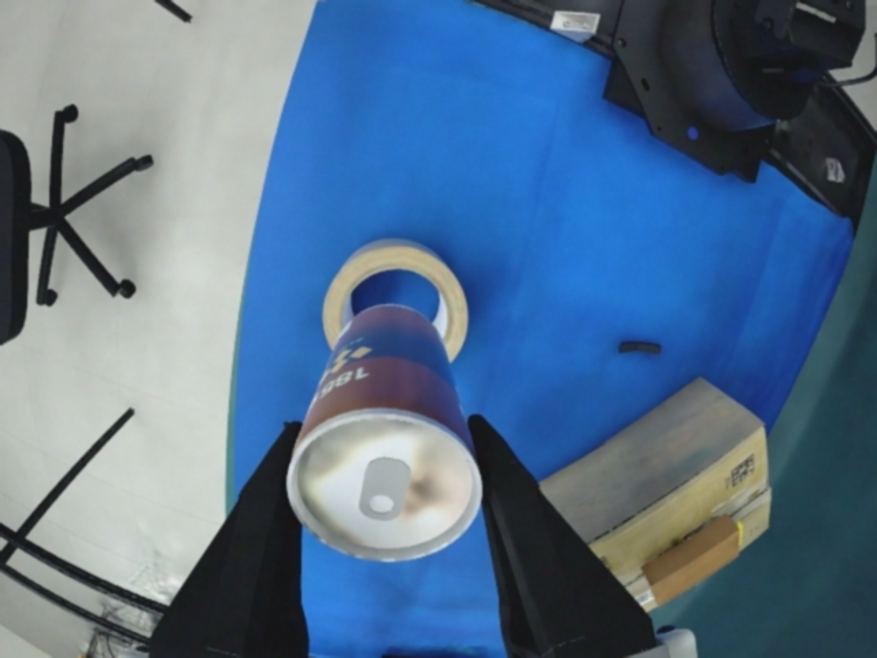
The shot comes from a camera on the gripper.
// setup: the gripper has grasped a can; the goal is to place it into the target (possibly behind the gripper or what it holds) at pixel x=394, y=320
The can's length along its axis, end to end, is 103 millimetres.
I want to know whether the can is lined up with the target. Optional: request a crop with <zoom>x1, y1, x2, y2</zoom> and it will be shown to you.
<zoom>100, 70, 530, 500</zoom>
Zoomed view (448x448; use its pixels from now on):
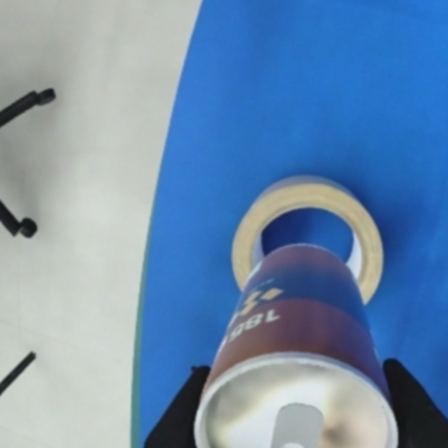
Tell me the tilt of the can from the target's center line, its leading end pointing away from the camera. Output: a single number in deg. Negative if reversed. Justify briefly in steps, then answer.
If it were straight, the can would be seen about 22° from end-on
It's seen about 21° from end-on
Its rear end leans 22 - 21 = 1° closer to the camera, so its leading end points farther from the camera
Answer: 1
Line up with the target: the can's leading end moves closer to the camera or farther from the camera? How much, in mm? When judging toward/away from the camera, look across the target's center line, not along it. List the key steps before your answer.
Leading end at (302, 296), target at (306, 260)
Gap along the axis ≈ 106.1 mm
Pushed straight in, it lands at (305, 237)
Its miss has a component of 22.5 px closer to the camera
Scale that way ≈ 1.39 px/mm
Offset = 22.5 / 1.39 = 16.2 mm
Answer: farther, 16.2 mm
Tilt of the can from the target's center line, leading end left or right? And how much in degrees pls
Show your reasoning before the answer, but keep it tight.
Leading end at (302, 296)
50 mm back along its center line: (299, 347)
If it were straight, that would be at (300, 350)
The difference has a component of 1.0 px left
At about 2.82 px/mm, that's 1.0 / 2.82 = 0.4 mm
Its rear end leans asin(0.4 / 50) = 0° that way
Answer: 0 deg
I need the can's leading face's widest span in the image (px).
109 px
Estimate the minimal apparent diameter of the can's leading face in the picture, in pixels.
101 px
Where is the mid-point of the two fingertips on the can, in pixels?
(297, 378)
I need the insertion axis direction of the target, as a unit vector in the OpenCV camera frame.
[-0.09, -0.32, 0.94]
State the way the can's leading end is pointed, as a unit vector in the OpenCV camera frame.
[-0.09, -0.30, 0.95]
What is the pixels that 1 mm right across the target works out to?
1.4
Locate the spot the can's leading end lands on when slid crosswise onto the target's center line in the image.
(305, 328)
